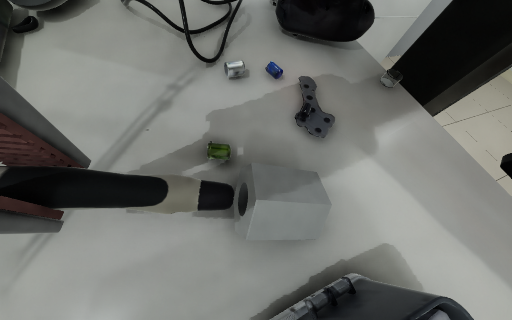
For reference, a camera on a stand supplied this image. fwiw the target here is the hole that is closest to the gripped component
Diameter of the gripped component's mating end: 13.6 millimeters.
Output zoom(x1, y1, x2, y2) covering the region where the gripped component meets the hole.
zoom(110, 120, 280, 290)
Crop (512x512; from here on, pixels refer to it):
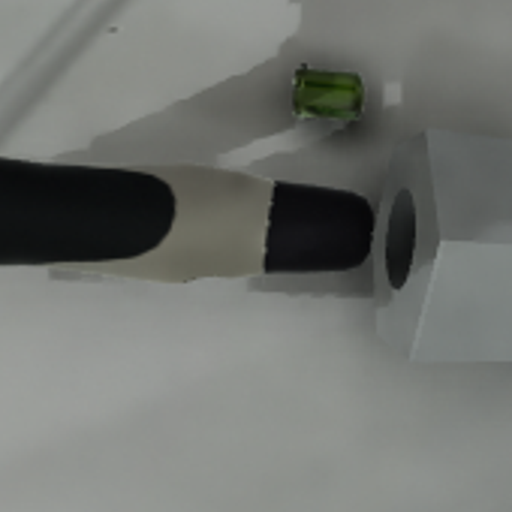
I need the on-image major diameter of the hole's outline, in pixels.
103
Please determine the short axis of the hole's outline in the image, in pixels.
29
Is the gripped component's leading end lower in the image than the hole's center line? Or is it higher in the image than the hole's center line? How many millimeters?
0.6 mm higher
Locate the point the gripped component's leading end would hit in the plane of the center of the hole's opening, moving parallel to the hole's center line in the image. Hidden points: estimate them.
(400, 233)
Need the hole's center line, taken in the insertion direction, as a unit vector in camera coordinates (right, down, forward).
[0.93, 0.14, 0.33]
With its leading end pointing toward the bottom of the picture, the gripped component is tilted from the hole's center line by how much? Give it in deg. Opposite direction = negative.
-1
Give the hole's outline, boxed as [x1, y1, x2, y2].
[385, 187, 415, 290]
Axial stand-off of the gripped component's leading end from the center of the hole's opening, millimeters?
4.8 mm
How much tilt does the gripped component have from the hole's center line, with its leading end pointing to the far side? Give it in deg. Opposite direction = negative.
-4
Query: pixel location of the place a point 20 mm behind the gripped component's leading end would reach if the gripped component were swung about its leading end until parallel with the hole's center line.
(232, 221)
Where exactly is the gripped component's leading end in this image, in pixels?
(370, 231)
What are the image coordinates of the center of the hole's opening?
(399, 237)
